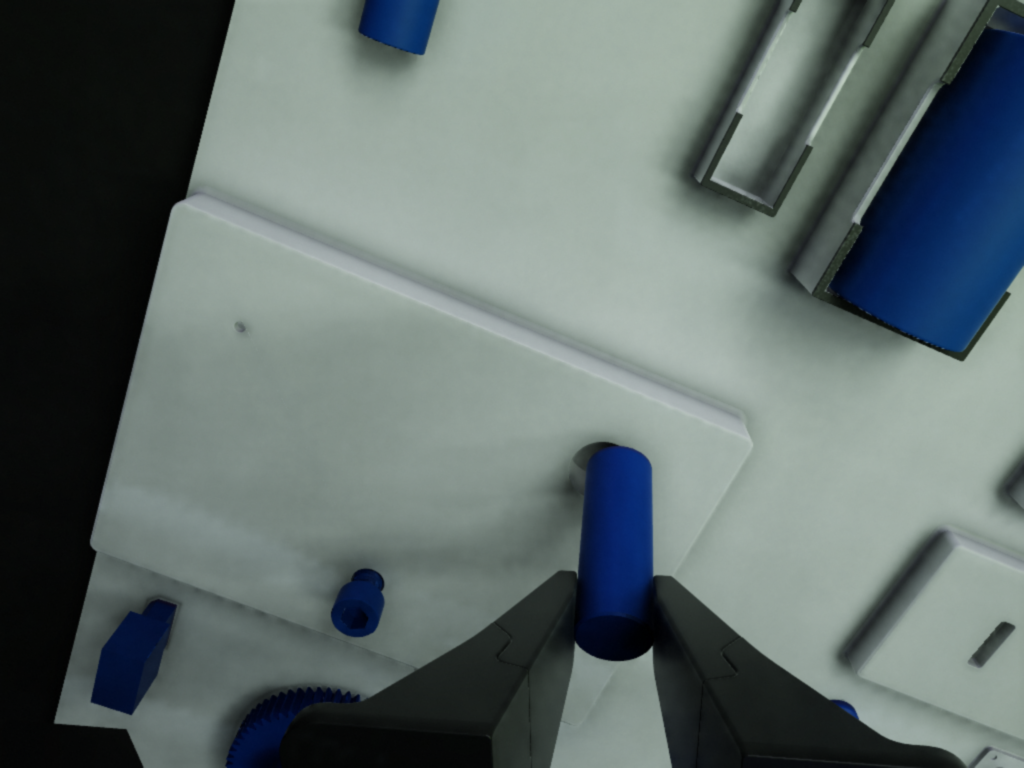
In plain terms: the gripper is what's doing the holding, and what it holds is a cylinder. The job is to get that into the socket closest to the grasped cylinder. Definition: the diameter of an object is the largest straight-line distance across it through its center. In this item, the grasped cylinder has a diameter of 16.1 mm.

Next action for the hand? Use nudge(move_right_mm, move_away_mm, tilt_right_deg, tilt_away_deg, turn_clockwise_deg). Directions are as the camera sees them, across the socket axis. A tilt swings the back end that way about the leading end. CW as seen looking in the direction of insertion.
nudge(-4.3, 3.0, 6, -14, 0)
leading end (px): [619, 469]
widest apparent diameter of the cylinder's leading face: 66 px
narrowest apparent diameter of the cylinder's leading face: 47 px
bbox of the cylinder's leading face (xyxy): [586, 444, 652, 492]
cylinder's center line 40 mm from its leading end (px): [614, 601]
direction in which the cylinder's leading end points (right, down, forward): [0.13, -0.61, 0.78]
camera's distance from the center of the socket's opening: 21.0 cm
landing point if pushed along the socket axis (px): [617, 460]
